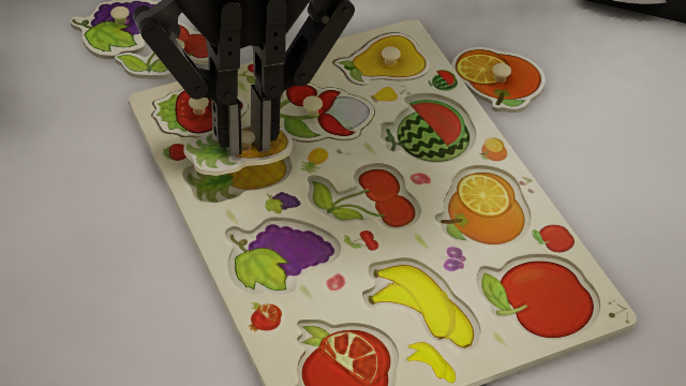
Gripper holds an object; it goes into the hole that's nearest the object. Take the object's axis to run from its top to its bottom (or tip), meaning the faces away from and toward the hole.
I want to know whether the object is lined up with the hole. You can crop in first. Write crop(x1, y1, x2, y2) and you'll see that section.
crop(120, 60, 330, 270)
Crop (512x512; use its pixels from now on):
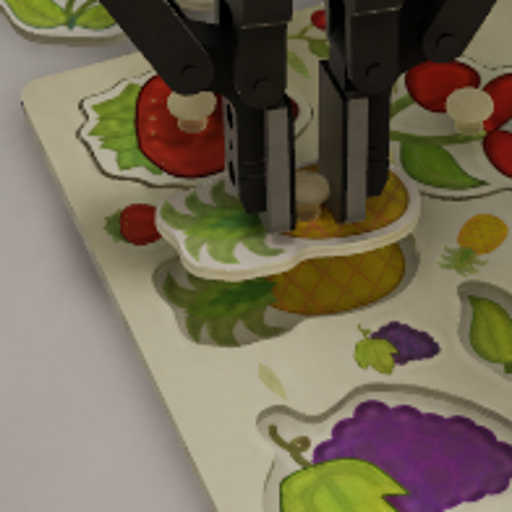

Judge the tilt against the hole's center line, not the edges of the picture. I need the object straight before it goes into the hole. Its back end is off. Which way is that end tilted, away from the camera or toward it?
Away from the camera.

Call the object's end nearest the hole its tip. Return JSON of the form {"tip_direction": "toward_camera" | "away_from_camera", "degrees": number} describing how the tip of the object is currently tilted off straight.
{"tip_direction": "toward_camera", "degrees": 8}

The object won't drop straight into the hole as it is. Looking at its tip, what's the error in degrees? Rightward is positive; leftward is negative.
-3°

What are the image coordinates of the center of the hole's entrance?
[291, 274]

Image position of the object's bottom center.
[292, 219]

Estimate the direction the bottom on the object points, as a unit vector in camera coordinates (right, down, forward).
[-0.07, 0.77, 0.63]

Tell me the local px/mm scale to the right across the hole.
3.8

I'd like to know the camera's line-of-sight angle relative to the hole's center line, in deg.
43 deg

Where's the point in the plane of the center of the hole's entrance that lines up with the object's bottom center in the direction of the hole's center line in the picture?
[294, 273]
